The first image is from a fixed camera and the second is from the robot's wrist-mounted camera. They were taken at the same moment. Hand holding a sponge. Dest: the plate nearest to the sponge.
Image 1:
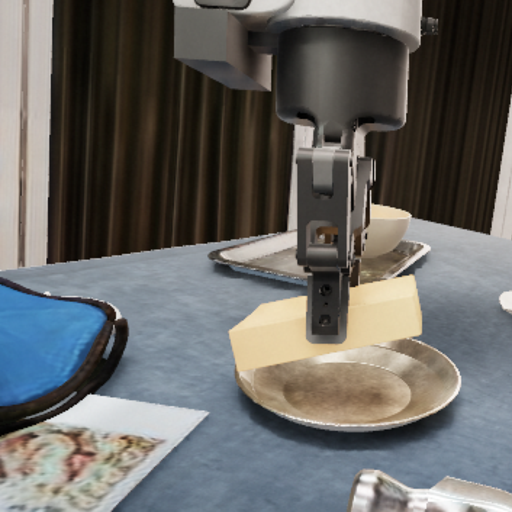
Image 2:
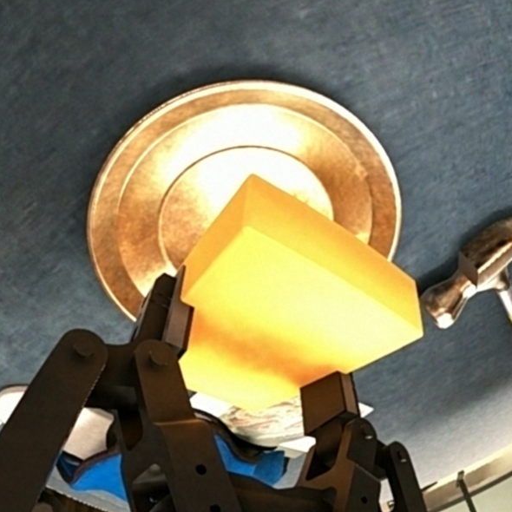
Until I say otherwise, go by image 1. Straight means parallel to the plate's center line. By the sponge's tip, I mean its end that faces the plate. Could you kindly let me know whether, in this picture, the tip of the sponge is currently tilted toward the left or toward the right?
The tip is tilted toward the right.
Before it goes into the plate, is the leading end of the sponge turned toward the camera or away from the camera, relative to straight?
toward
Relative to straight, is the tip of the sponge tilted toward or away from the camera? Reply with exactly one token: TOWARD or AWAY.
TOWARD
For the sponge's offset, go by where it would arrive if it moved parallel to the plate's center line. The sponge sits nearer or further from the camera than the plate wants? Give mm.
Nearer, 6 mm.
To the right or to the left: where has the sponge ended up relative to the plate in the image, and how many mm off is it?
To the left, 10 mm
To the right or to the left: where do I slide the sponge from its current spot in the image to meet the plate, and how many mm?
To the right, 10 mm
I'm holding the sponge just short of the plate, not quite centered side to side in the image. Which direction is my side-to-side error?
Leftward.
